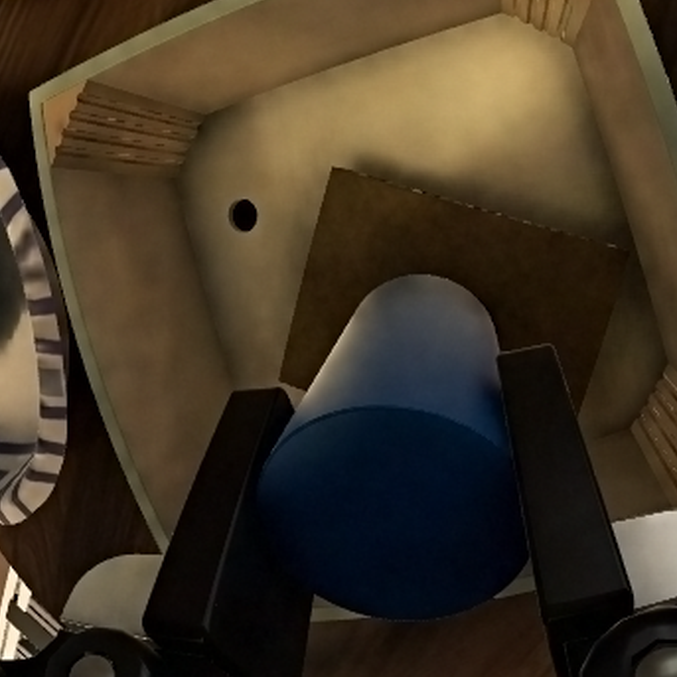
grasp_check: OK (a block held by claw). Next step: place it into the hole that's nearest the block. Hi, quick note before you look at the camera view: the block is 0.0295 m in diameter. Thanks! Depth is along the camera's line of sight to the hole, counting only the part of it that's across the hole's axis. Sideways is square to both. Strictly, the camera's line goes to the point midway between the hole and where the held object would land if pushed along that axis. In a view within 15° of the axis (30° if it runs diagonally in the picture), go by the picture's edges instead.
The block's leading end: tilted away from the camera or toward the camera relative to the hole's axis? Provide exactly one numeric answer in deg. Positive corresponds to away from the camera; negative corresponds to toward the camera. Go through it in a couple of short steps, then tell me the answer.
Leading end at [422, 346]
50 mm back along its center line: [401, 482]
If it were straight, that would be at [359, 449]
The difference has a component of 10.6 px away from the camera
At about 7.16 px/mm, that's 10.6 / 7.16 = 1.5 mm
Its rear end leans asin(1.5 / 50) = 2° that way, so its leading end points toward the camera
Answer: -2
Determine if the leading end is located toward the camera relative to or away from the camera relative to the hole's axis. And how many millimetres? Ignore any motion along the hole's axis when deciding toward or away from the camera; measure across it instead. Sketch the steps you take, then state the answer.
Leading end at [422, 346], hole at [433, 345]
Gap along the axis ≈ 25.0 mm
Pushed straight in, it lands at [437, 320]
Its miss has a component of 23.5 px toward the camera
Scale that way ≈ 3.95 px/mm
Offset = 23.5 / 3.95 = 5.9 mm
Answer: toward, 5.9 mm
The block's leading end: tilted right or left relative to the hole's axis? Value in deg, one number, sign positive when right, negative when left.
-7
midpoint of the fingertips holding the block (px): [406, 427]
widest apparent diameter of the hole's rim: 132 px
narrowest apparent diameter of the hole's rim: 124 px
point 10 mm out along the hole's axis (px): [427, 355]
